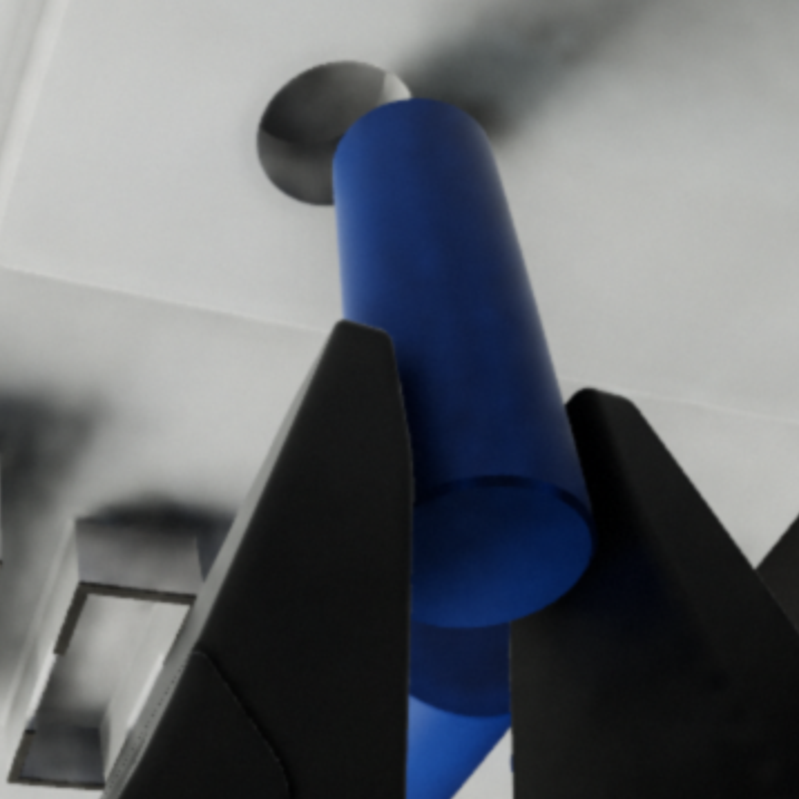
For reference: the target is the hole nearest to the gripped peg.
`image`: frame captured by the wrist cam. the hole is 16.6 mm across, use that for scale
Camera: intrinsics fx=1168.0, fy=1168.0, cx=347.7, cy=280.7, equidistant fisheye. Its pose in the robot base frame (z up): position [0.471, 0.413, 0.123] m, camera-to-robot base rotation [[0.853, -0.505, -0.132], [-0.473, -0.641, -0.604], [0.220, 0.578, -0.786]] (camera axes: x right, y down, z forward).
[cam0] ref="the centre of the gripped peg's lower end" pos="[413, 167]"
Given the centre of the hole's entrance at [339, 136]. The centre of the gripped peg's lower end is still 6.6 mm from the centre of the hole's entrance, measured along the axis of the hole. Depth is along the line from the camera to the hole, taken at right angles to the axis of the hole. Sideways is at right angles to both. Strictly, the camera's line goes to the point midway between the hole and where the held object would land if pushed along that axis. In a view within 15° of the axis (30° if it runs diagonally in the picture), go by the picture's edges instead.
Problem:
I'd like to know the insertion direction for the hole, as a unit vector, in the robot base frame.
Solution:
[0.00, 0.00, -1.00]

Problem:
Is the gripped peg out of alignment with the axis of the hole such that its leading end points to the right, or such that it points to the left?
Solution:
right

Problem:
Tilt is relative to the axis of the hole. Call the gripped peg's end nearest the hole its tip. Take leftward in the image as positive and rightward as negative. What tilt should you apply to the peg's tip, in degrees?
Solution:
10°

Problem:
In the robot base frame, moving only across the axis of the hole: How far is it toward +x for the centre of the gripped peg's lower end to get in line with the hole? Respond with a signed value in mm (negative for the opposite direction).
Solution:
-5.0

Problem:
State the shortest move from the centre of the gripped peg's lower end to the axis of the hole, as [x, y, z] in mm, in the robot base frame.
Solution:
[-5.0, 3.5, 0.0]

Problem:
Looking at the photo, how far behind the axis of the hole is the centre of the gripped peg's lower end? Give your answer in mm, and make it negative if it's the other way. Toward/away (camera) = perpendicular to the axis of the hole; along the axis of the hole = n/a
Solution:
3.0
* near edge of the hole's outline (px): [306, 71]
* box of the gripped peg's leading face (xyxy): [332, 95, 493, 233]
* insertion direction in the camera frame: [-0.22, -0.58, 0.79]
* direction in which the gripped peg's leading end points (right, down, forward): [-0.05, -0.61, 0.79]
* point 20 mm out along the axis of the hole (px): [387, 243]
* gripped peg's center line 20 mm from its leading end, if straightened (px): [474, 283]
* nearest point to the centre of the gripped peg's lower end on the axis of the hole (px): [353, 168]
